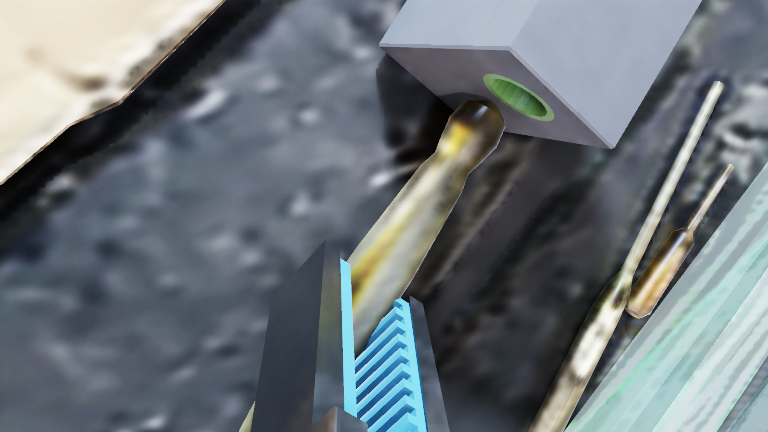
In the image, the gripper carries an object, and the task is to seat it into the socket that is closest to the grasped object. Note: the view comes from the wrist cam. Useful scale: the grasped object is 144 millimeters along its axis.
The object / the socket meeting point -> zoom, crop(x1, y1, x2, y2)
crop(360, 40, 610, 290)
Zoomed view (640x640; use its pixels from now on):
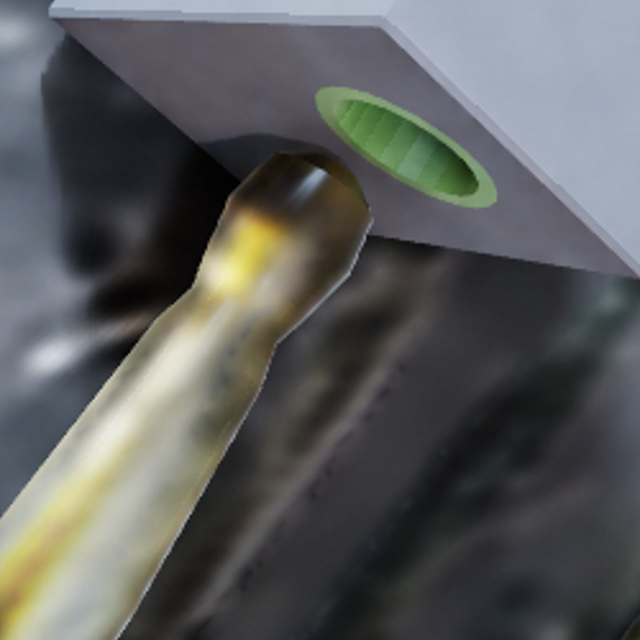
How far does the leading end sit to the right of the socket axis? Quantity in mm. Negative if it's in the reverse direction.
-3.6
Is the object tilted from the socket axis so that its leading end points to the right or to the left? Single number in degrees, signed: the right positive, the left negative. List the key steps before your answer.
Leading end at x=336, y=169
30 mm back along its center line: x=116, y=486
If it were straight, that would be at x=133, y=496
The difference has a component of 20.1 px to the left
At about 13.18 px/mm, that's 20.1 / 13.18 = 1.5 mm
Its rear end leans asin(1.5 / 30) = 3° that way, so its leading end points to the right
=> 3
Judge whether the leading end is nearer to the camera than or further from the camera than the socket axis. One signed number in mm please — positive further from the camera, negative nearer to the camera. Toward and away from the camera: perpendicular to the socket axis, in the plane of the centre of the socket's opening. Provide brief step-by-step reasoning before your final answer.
Leading end at x=336, y=169, socket at x=405, y=148
Gap along the axis ≈ 1.2 mm
Pushed straight in, it lands at x=343, y=156
Its miss has a component of 38.7 px further from the camera
Scale that way ≈ 4.05 px/mm
Offset = 38.7 / 4.05 = 9.6 mm
=> 9.6
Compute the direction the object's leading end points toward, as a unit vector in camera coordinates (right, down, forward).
[0.57, -0.82, 0.10]
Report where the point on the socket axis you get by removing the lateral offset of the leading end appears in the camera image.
x=396, y=161
